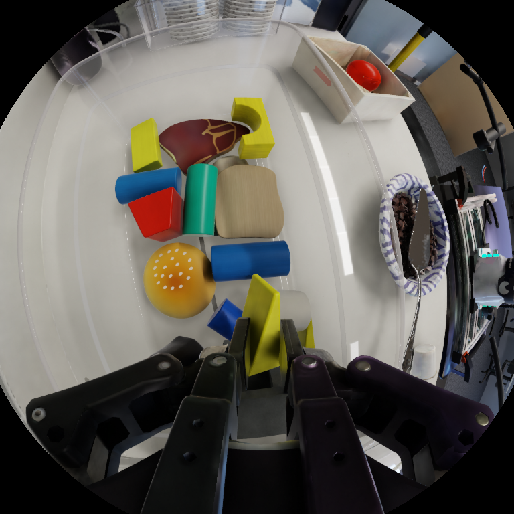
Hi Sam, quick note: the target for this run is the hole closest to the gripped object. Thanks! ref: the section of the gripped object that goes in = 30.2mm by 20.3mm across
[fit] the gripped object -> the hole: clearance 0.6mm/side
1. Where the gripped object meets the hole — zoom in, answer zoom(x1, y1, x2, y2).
zoom(210, 270, 370, 430)
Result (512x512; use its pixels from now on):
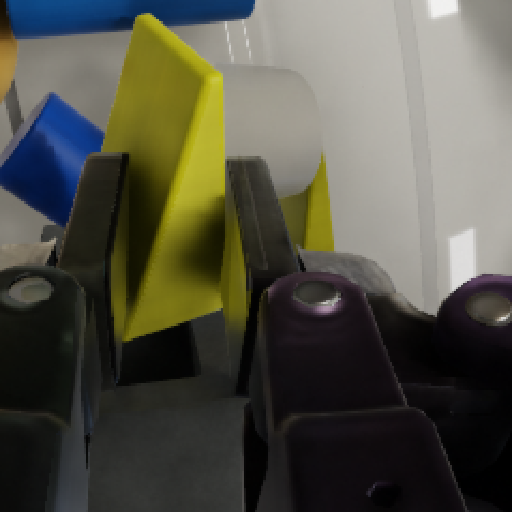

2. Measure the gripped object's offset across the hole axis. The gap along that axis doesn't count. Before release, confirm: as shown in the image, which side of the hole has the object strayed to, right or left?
Right

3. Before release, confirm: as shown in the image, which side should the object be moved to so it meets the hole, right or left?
Left

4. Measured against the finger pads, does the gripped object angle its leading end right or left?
right

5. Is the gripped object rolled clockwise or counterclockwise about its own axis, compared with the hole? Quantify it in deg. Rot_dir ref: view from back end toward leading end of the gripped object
counterclockwise, 16°

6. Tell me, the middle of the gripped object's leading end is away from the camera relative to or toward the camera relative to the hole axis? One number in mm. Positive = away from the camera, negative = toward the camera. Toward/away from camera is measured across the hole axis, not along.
-3

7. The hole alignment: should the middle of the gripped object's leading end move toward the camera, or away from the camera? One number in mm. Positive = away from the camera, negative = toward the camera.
+3

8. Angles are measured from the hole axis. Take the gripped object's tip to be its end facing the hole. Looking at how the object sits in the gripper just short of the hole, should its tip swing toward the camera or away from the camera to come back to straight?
Its tip should swing 16° toward the camera.

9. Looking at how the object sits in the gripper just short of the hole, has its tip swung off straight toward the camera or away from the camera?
Its tip has swung 16° away from the camera.
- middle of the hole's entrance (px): [140, 338]
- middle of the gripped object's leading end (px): [145, 275]
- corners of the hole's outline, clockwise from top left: [89, 306], [184, 295], [203, 375], [84, 389]
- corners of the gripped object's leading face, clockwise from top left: [75, 243], [165, 218], [228, 309], [121, 345]
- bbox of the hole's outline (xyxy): [84, 295, 203, 389]
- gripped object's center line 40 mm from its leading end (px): [122, 92]
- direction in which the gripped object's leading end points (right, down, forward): [0.09, 0.96, 0.26]
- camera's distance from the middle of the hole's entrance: 13.5 cm
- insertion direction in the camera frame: [0.12, 0.99, -0.01]
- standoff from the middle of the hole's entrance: 16 mm
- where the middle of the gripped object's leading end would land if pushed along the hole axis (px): [156, 343]
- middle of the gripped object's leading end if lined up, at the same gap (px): [129, 271]
